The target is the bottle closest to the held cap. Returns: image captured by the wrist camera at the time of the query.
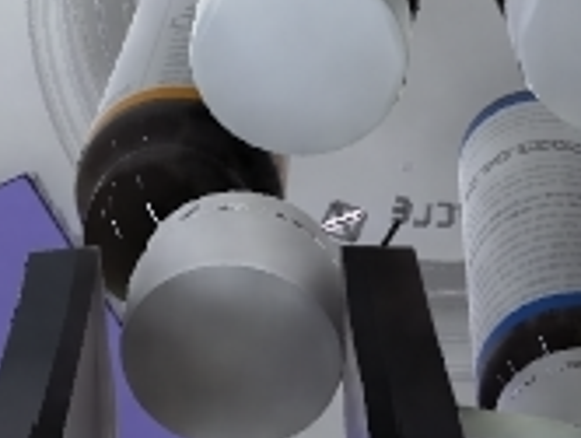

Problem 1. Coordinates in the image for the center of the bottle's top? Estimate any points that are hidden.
(166, 243)

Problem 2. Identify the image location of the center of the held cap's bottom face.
(242, 278)

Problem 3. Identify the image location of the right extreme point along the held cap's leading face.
(342, 298)

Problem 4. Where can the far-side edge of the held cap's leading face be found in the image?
(224, 361)

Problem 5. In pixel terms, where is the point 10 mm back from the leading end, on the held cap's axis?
(234, 338)

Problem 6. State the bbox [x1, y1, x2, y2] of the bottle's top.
[83, 168, 250, 315]

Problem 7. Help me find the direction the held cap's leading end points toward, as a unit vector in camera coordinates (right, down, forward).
[0.05, -0.36, 0.93]

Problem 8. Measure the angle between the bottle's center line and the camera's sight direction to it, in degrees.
33 degrees

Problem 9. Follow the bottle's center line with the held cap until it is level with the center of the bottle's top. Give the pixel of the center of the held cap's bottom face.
(249, 233)

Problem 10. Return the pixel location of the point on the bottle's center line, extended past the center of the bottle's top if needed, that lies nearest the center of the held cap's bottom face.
(155, 289)

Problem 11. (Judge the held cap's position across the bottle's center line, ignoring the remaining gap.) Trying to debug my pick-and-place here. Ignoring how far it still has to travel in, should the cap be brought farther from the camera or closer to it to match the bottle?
Farther

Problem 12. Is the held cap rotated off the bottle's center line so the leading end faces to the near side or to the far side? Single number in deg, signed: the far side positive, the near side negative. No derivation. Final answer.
-1

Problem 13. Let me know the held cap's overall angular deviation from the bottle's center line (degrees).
1 degree
